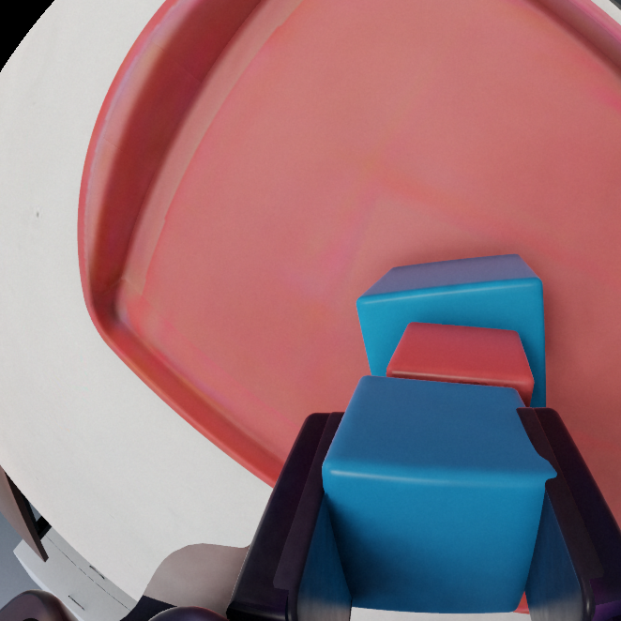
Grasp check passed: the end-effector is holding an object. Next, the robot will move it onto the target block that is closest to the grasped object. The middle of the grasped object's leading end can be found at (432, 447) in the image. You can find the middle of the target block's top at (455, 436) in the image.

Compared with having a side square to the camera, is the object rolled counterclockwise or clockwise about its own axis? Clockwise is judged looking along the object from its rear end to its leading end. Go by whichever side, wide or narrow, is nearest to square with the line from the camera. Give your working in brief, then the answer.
Across its leading end, its midline runs from (359, 440) to (505, 451)
Square to the camera, that would run from (359, 447) to (505, 445)
So it's rolled about 6° clockwise
So: Clockwise

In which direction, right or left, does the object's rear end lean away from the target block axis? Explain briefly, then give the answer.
Leading end at (432, 447)
20 mm back along its center line: (434, 516)
If it were straight, that would be at (421, 523)
The difference has a component of 12.1 px right
At about 6.52 px/mm, that's 12.1 / 6.52 = 1.9 mm
Its rear end leans asin(1.9 / 20) = 5° that way, so its leading end points left
So: Right

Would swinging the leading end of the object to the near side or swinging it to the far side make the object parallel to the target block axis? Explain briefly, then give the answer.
Leading end at (432, 447)
20 mm back along its center line: (434, 516)
If it were straight, that would be at (421, 523)
The difference has a component of 7.9 px to the near side
At about 4.18 px/mm, that's 7.9 / 4.18 = 1.9 mm
Its rear end leans asin(1.9 / 20) = 5° that way, so its leading end points to the far side
So: Near side

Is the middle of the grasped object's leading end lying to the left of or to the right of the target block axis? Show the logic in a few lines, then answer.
Leading end at (432, 447), target block at (455, 436)
Gap along the axis ≈ 4.5 mm
Pushed straight on, it lands at (434, 434)
Its miss has a component of 20.5 px left
Scale that way ≈ 4.83 px/mm
Offset = 20.5 / 4.83 = 4.2 mm
So: Left

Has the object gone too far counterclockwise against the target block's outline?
No

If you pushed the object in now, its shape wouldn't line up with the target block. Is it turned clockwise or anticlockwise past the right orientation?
It's turned clockwise past it.

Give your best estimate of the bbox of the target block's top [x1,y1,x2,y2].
[384, 367, 536, 491]

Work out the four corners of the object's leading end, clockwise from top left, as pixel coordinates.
(360, 371), (518, 385), (493, 505), (360, 497)

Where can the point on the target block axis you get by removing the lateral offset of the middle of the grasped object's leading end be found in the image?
(454, 449)
